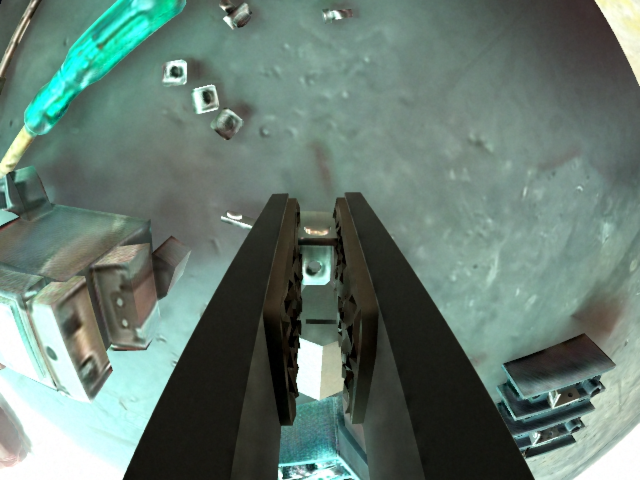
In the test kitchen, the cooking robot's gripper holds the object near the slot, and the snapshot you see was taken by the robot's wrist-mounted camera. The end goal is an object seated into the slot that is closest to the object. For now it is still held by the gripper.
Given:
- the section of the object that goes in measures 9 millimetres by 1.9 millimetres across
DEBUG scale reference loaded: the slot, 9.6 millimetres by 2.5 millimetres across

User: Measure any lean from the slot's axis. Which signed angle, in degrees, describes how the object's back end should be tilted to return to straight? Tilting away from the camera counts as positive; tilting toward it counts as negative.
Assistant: +8°

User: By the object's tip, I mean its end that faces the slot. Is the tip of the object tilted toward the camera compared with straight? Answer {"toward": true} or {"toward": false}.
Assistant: {"toward": false}

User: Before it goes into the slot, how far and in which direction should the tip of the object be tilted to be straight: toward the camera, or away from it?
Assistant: 8° toward the camera

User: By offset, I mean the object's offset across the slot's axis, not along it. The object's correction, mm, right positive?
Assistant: 2.7 mm

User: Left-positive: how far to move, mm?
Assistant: -2.7 mm
